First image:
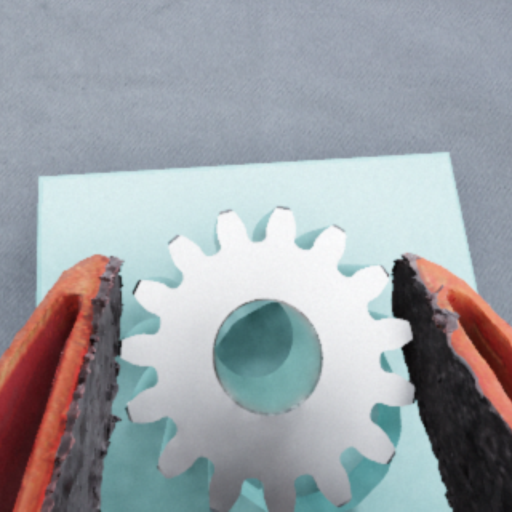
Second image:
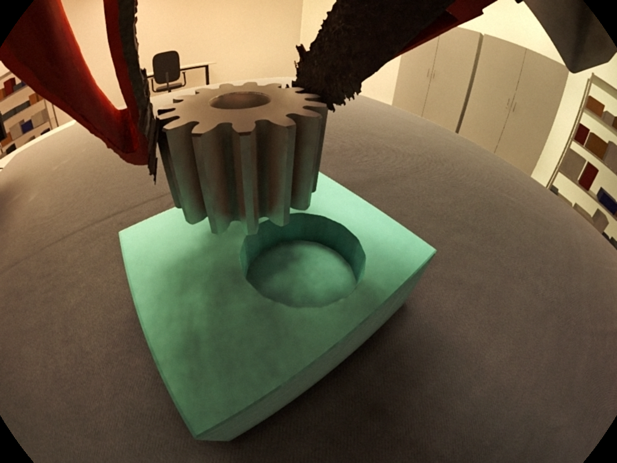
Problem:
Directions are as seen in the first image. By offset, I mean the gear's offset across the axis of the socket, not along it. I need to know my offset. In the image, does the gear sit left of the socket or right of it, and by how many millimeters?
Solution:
Left of it, 12.5 mm

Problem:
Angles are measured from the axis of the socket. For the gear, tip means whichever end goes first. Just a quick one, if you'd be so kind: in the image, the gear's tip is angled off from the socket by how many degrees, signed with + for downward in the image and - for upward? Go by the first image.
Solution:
-4°

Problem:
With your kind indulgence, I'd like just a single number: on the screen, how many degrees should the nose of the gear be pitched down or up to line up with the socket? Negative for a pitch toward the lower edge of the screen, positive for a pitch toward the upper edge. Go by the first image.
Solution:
-4°

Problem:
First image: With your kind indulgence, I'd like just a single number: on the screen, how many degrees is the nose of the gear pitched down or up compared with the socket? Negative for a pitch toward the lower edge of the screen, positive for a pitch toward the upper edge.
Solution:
+4°

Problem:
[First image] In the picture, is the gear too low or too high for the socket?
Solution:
It's too high in the picture.
